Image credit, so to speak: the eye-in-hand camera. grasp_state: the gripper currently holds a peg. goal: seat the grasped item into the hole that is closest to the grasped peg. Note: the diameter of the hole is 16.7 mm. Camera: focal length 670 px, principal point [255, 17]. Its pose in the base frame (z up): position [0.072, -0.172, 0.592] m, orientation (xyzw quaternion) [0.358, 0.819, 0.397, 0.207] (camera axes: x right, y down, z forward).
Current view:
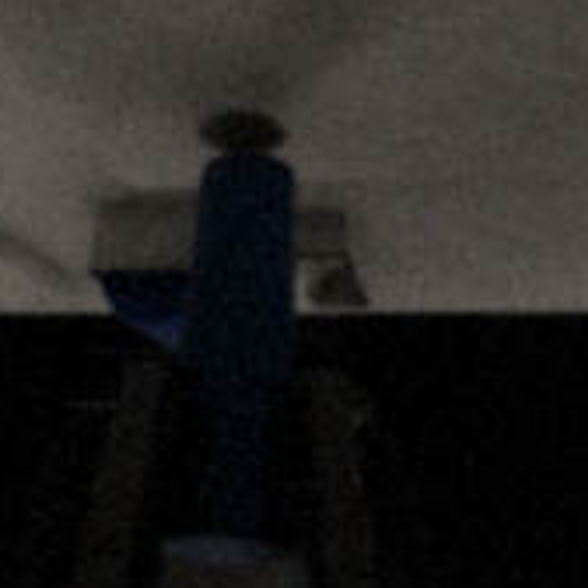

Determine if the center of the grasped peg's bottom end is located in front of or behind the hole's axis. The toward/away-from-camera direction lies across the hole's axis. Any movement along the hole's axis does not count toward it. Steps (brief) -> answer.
Leading end at [248, 177], hole at [241, 134]
Gap along the axis ≈ 12.2 mm
Pushed straight in, it lands at [252, 113]
Its miss has a component of 21.6 px toward the viewer
Scale that way ≈ 2.56 px/mm
Offset = 21.6 / 2.56 = 8.4 mm
Answer: in front

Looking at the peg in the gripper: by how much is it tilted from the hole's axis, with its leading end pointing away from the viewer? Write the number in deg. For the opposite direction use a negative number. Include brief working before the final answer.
If it were straight, the peg would be seen about 67° from end-on
It's seen about 56° from end-on
Its tail end leans 67 - 56 = 11° toward the viewer, so its leading end points away from the viewer
Answer: 11

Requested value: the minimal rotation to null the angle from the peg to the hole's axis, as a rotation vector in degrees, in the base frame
[-7, 9, 0]

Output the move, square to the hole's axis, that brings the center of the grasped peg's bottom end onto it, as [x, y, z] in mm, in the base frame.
[7.7, 3.9, 0.0]

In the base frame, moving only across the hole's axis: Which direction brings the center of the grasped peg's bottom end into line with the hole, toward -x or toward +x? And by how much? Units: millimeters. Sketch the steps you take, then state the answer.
Move to the right ≈ -1.8 mm, along [-0.63, 0.78, 0.00]
Move away from the viewer ≈ 8.5 mm, along [0.78, 0.63, 0.00]
x: -1.8 × -0.63 + 8.5 × 0.78 = 7.8 mm
Answer: +x, 7.8 mm

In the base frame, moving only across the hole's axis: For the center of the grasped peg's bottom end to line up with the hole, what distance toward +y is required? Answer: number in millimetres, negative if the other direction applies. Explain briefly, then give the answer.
Move to the right ≈ -1.8 mm, along [-0.63, 0.78, 0.00]
Move away from the viewer ≈ 8.5 mm, along [0.78, 0.63, 0.00]
y: -1.8 × 0.78 + 8.5 × 0.63 = 4.0 mm
Answer: 4.0
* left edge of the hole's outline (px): [196, 131]
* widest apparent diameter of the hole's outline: 88 px
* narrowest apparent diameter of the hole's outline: 41 px
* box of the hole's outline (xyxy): [197, 112, 285, 153]
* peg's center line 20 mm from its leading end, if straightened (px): [240, 302]
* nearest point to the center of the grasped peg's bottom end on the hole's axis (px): [236, 195]
